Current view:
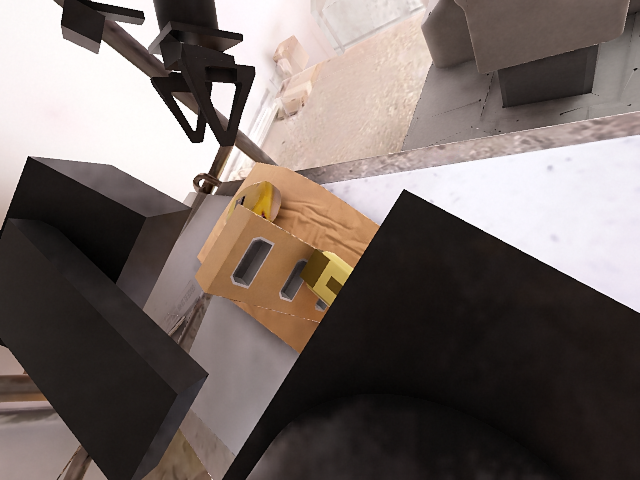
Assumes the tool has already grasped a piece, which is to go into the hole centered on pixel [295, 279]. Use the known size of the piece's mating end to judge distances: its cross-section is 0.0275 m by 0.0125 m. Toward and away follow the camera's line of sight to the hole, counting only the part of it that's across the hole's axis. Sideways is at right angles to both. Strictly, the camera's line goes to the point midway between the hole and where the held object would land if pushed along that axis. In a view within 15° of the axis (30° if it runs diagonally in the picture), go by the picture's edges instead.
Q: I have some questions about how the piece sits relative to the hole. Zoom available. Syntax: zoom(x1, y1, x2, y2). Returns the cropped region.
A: zoom(240, 220, 370, 350)
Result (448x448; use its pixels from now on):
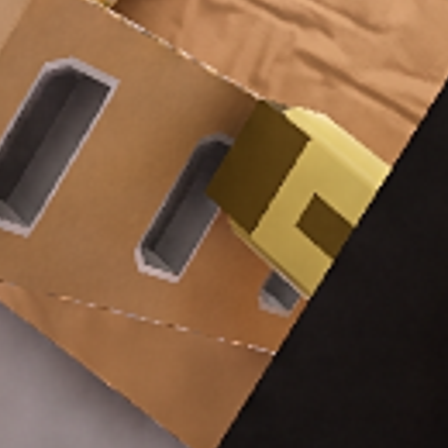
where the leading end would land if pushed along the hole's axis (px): (239, 141)
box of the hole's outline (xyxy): [140, 141, 244, 275]
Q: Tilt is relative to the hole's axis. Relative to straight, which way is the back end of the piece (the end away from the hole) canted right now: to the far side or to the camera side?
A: Far side
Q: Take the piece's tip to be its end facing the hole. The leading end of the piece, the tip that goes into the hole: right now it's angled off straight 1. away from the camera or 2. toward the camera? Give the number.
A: 2
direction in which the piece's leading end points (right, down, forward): [-0.63, -0.48, 0.61]
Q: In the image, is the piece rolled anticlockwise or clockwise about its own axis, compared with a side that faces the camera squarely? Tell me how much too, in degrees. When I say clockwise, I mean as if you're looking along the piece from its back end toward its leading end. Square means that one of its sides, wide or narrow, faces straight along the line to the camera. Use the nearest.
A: anticlockwise, 17 deg
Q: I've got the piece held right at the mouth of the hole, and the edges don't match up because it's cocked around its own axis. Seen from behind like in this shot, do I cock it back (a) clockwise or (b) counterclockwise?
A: a
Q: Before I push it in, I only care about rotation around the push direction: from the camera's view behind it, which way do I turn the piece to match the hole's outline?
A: Clockwise
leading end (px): (251, 149)
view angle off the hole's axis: 45 deg
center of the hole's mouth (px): (192, 206)
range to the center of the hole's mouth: 18.6 cm
